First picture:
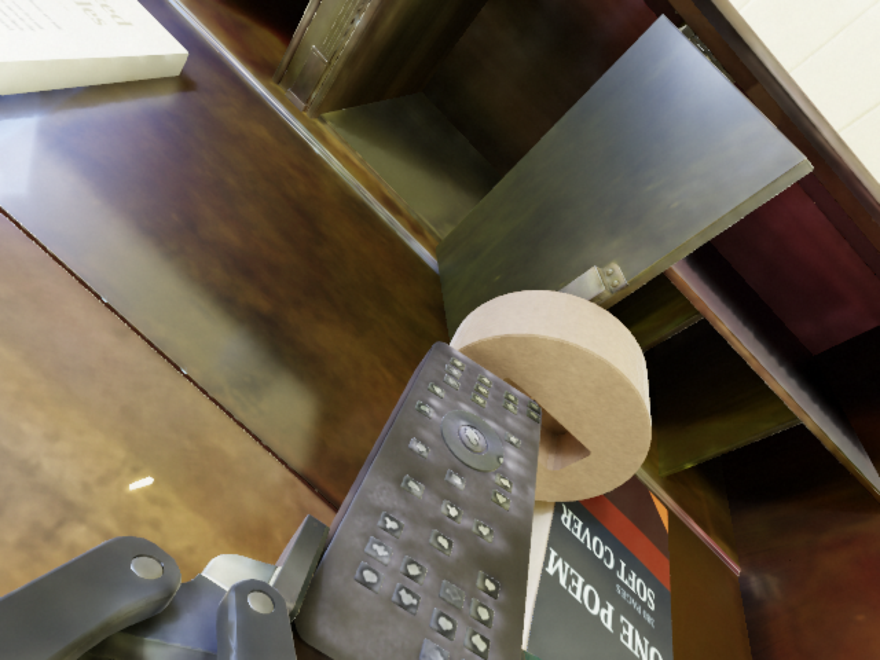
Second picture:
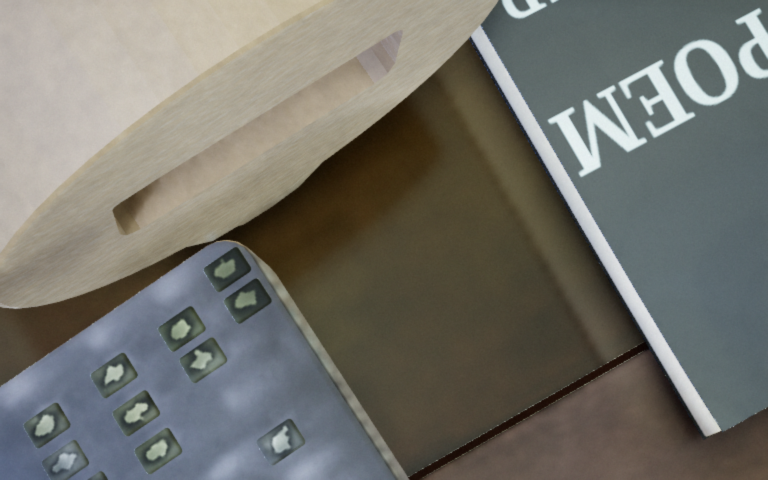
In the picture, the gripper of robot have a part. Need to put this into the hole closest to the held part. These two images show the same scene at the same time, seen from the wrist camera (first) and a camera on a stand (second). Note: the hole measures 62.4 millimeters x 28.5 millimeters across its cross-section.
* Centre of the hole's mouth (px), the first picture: (531, 427)
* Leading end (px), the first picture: (478, 387)
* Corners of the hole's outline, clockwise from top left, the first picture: (470, 401), (508, 375), (593, 453), (551, 473)
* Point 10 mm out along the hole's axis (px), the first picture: (528, 440)
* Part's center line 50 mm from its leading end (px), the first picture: (456, 459)
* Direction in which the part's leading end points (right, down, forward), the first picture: [0.23, -0.44, 0.87]
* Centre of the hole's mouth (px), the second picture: (259, 136)
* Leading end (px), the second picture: (112, 331)
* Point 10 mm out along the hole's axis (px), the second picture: (289, 179)
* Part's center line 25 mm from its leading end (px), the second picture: (184, 449)
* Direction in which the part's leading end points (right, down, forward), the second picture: [-0.54, -0.80, 0.26]
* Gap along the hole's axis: 18.1 mm
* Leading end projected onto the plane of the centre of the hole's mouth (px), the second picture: (57, 246)
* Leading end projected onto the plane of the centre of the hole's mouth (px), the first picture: (486, 364)
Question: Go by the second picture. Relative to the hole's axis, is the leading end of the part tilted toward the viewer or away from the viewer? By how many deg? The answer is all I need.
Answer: Away, 7°
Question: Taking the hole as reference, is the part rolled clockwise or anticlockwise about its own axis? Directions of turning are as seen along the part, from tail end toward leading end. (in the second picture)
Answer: Anticlockwise
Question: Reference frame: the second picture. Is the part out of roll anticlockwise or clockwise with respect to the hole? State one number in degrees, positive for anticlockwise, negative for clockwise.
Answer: 11
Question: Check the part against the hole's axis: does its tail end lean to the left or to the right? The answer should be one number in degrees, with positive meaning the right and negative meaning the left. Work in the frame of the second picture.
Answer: -1
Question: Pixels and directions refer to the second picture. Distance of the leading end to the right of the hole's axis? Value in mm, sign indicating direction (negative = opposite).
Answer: -41.6
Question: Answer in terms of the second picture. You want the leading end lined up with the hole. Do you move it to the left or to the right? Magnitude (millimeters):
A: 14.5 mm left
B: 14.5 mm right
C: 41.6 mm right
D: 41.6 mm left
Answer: C
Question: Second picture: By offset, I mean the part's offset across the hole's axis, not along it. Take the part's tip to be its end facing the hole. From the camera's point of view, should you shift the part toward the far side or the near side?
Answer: The far side
